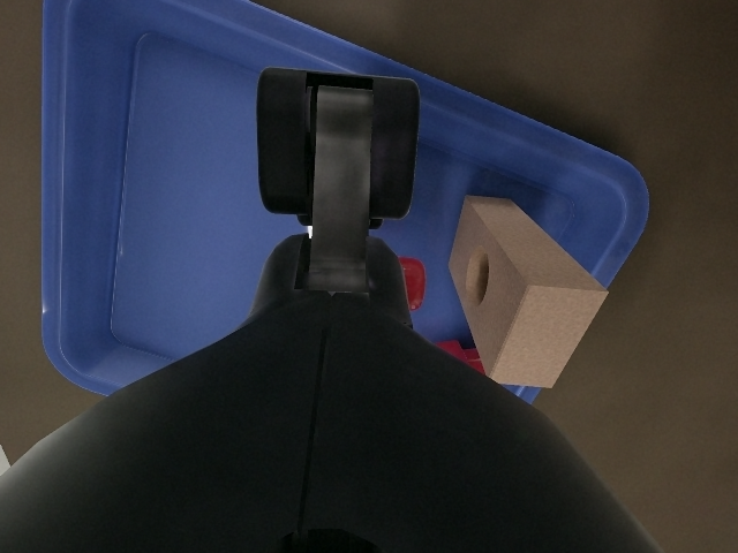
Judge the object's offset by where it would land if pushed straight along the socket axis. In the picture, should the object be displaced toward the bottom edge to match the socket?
No

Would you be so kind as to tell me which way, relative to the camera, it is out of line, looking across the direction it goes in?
Toward the camera

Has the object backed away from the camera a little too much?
No
